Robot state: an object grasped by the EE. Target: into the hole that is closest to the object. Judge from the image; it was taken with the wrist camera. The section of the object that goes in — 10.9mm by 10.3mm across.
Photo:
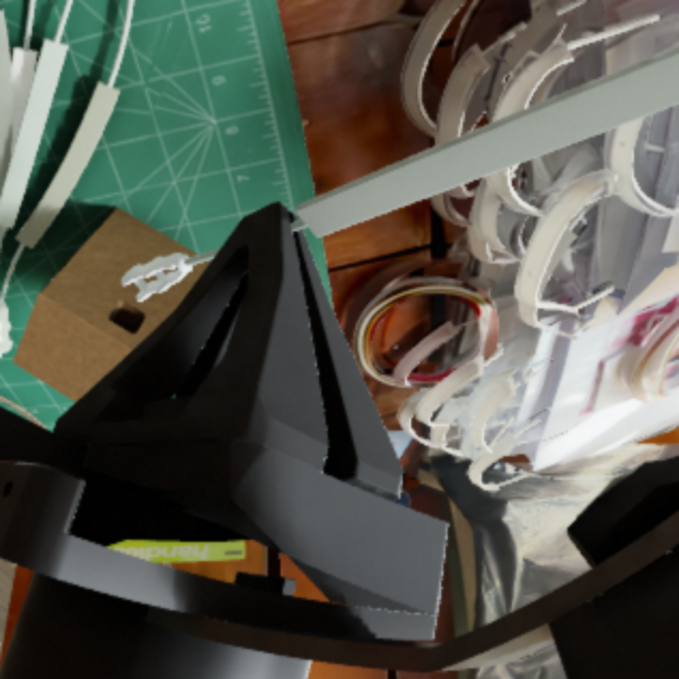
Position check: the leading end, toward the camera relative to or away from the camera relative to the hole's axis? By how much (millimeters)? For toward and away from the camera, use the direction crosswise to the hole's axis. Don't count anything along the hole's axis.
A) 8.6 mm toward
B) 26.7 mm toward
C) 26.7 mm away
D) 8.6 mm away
A

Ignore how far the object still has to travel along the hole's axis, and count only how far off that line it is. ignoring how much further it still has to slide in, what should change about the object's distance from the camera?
make it farther

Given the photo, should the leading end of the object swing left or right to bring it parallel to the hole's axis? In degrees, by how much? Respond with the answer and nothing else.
Right, 21°

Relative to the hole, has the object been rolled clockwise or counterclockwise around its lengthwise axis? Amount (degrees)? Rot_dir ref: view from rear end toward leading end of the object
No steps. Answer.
Clockwise, 4°

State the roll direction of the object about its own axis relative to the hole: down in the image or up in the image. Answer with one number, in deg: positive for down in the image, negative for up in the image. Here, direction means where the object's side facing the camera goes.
-4

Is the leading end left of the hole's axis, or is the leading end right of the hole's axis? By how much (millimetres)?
Left, 3.5 mm

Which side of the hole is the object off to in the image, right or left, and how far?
Left, 3.5 mm

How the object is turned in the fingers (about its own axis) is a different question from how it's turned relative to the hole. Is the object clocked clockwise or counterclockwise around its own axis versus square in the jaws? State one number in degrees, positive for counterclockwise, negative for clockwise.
-18

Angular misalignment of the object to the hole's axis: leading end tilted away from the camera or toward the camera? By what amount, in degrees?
Away, 23°

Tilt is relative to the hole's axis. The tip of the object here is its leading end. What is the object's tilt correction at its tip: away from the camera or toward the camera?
The tip needs 23° toward the camera.

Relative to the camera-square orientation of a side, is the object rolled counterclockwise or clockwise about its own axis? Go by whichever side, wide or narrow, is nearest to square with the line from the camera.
Counterclockwise

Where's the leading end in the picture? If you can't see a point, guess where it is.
[134, 285]

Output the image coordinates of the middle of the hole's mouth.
[127, 316]

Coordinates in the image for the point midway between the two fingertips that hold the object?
[270, 216]

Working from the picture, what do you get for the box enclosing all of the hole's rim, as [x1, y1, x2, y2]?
[106, 298, 147, 335]

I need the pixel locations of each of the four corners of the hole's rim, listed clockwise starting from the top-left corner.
[119, 298], [147, 315], [135, 335], [106, 318]

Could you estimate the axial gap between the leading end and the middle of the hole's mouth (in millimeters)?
23.9 mm

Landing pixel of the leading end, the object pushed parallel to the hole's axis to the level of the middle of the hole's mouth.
[111, 326]

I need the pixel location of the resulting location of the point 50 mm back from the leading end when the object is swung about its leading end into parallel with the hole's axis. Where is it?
[192, 175]
